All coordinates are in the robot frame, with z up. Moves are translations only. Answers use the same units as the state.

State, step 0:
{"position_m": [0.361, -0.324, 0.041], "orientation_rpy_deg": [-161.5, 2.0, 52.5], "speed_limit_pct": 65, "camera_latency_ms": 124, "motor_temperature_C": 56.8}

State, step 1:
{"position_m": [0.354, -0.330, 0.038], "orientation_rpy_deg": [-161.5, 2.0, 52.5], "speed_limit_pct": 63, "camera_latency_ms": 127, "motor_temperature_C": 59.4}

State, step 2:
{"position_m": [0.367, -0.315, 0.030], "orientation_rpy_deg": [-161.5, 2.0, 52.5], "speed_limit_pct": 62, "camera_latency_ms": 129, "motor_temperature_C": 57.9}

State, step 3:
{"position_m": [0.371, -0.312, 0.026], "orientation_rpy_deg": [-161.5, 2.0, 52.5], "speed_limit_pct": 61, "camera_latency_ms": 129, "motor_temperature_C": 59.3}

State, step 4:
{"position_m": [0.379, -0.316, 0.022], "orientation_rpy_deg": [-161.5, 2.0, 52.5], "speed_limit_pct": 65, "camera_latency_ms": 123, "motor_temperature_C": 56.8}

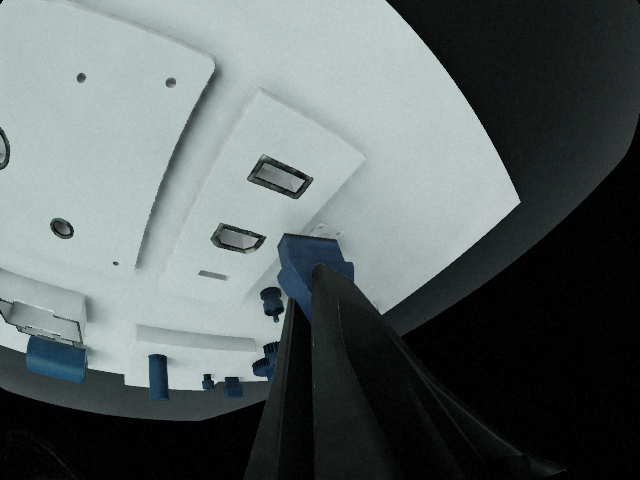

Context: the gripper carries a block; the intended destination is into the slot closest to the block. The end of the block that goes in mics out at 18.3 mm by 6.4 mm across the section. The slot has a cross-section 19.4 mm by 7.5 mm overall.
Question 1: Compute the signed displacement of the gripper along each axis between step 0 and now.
[0.018, 0.008, -0.019]
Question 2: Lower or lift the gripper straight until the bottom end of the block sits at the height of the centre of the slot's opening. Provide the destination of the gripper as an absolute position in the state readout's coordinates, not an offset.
[0.379, -0.316, -0.009]
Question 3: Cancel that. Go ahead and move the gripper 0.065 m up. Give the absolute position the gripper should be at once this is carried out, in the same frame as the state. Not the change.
[0.379, -0.316, 0.087]
